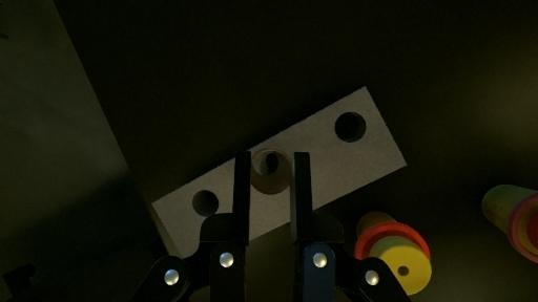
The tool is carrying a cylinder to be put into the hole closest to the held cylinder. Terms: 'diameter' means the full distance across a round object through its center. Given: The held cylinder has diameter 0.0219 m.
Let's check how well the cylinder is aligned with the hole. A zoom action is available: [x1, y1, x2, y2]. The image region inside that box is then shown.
[210, 110, 320, 220]
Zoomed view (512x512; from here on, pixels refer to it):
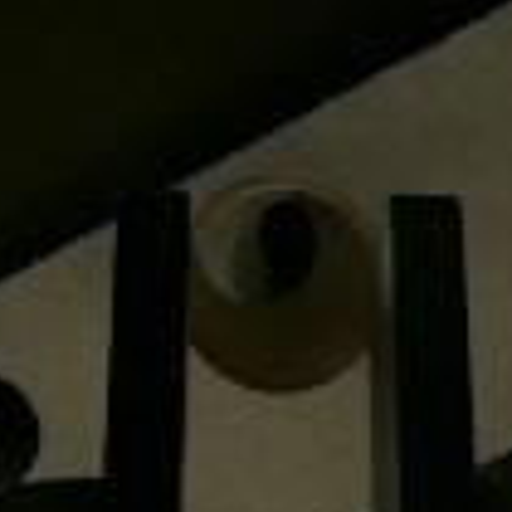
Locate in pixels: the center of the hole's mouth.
(297, 266)
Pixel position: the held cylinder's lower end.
(256, 244)
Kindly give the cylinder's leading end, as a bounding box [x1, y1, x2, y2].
[190, 177, 323, 310]
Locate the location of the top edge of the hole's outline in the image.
(297, 199)
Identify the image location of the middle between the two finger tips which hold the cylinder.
(285, 230)
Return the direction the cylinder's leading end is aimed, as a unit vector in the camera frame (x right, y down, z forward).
[-0.04, -0.01, 1.00]
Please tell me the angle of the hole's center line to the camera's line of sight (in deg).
13
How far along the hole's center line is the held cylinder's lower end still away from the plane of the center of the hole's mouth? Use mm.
Hard to tell from nearly end-on: probably 0 to 17 mm. A look from the side would settle it.
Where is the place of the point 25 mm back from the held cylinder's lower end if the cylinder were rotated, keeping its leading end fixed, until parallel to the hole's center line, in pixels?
(230, 271)
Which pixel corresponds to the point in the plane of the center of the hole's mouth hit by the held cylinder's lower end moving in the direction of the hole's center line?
(266, 233)
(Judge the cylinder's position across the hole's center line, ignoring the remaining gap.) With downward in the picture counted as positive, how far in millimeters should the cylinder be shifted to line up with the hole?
+5.5 mm
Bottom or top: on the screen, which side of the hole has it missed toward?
top
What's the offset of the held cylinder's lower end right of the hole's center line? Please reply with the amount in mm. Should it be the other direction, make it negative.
-5.3
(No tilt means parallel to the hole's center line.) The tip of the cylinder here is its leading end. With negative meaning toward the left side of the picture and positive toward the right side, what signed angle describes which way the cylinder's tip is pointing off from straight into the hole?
-10°
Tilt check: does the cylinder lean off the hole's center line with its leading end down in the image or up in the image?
Down
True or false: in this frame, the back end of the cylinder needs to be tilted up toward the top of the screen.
False
